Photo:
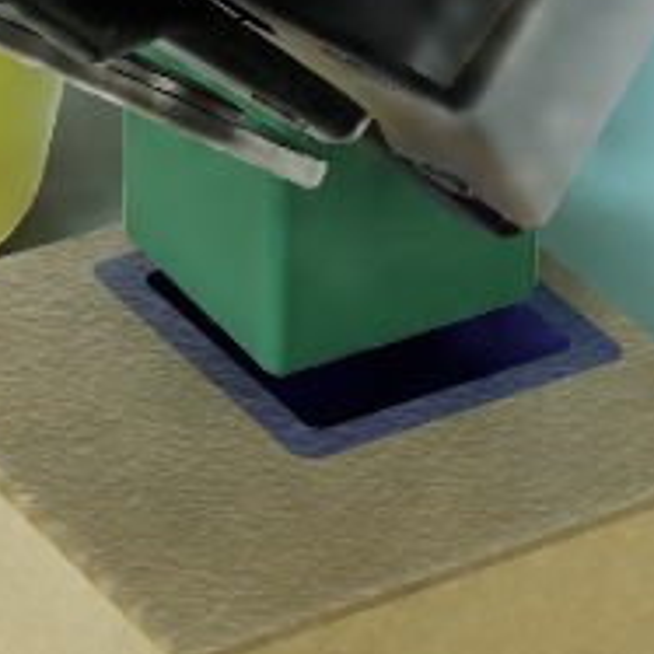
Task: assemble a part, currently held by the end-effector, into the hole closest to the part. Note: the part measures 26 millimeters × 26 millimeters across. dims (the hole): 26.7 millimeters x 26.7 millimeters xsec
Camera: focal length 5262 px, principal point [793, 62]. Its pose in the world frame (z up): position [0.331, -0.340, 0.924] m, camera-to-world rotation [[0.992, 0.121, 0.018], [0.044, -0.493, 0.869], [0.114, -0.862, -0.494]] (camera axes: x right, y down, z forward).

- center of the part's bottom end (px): [328, 268]
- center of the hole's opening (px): [357, 311]
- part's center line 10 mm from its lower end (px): [331, 167]
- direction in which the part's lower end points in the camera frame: [-0.07, 0.86, 0.50]
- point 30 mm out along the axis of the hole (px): [384, 2]
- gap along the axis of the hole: 3 mm
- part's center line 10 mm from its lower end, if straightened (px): [337, 167]
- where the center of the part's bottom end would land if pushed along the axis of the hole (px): [326, 299]
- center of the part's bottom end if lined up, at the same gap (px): [360, 280]

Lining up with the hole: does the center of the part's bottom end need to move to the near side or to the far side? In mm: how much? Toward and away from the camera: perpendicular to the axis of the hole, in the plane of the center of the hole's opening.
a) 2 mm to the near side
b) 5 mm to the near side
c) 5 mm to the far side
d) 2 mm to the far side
a

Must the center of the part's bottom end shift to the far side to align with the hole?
no

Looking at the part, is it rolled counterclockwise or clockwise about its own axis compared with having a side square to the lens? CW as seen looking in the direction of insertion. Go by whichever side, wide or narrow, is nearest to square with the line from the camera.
counterclockwise

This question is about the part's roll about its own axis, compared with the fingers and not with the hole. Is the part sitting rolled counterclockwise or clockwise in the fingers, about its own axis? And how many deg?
clockwise, 18 degrees

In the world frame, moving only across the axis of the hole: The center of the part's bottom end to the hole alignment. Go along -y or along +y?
-y

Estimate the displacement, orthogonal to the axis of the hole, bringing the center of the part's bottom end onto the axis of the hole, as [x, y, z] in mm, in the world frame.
[2.8, -1.3, 0.0]

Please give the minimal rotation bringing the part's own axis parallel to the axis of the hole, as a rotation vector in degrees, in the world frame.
[-1, 3, 0]

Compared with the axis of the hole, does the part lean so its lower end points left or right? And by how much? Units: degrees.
right, 3 degrees

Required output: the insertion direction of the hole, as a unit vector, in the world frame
[0.00, 0.00, -1.00]

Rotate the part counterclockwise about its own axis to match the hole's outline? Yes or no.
yes

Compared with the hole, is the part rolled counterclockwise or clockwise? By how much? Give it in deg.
clockwise, 3 degrees
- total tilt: 3 degrees
